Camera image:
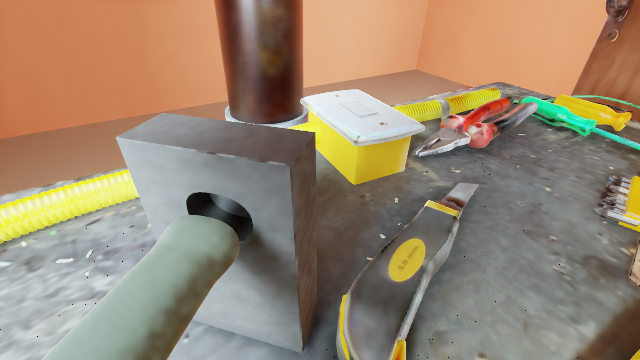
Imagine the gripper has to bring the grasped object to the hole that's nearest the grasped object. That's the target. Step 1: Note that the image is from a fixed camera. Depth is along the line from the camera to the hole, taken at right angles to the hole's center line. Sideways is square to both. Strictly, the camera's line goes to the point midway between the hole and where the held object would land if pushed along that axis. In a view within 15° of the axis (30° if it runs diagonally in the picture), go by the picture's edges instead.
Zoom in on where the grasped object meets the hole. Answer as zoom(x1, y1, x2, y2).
zoom(60, 100, 320, 360)
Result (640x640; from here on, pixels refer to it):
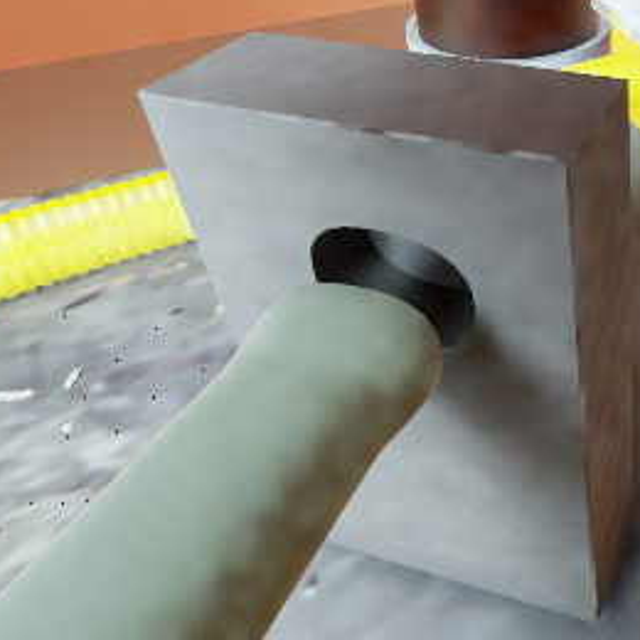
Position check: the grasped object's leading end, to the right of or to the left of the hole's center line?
Right
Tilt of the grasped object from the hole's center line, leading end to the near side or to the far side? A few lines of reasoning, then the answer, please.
If it were straight, the grasped object would be seen about 56° from end-on
It's seen about 49° from end-on
Its back end leans 56 - 49 = 7° to the near side, so its leading end points to the far side
Answer: Far side
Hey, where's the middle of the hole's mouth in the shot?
[392, 289]
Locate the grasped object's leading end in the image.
[367, 333]
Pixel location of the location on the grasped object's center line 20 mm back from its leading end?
[287, 431]
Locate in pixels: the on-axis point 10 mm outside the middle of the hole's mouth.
[355, 331]
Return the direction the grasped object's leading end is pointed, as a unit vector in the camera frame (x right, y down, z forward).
[0.20, -0.47, 0.86]
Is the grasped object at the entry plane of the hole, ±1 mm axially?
No
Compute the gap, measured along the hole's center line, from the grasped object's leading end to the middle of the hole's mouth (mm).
8.9
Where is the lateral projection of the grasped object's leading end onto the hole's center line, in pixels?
[359, 326]
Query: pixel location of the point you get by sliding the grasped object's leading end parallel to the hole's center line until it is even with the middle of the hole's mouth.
[399, 296]
